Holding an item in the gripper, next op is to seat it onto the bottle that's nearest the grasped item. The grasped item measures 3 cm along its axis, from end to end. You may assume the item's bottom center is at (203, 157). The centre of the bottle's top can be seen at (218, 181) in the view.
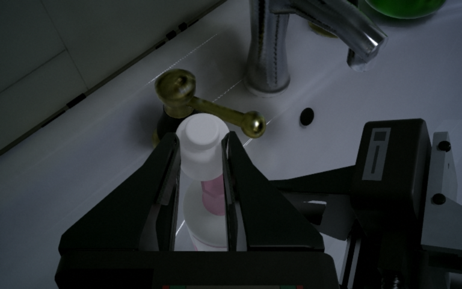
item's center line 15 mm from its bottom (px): (203, 143)
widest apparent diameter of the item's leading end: 51 px
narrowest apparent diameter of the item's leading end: 46 px
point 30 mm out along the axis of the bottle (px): (214, 149)
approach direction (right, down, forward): [0.04, 0.51, 0.86]
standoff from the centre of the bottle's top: 10.7 mm
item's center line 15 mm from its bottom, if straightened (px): (200, 140)
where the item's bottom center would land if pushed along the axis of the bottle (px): (206, 167)
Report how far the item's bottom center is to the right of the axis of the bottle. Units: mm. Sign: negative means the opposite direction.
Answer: -5.0
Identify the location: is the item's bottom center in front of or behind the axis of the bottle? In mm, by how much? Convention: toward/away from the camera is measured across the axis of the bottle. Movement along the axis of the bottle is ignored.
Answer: 8.3 mm behind
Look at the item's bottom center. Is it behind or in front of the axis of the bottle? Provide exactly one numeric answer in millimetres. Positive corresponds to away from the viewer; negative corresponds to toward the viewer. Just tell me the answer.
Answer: 8.3
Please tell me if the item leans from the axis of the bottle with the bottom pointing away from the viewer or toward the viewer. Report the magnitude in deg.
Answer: 7° away
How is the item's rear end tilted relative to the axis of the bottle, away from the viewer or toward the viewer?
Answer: toward
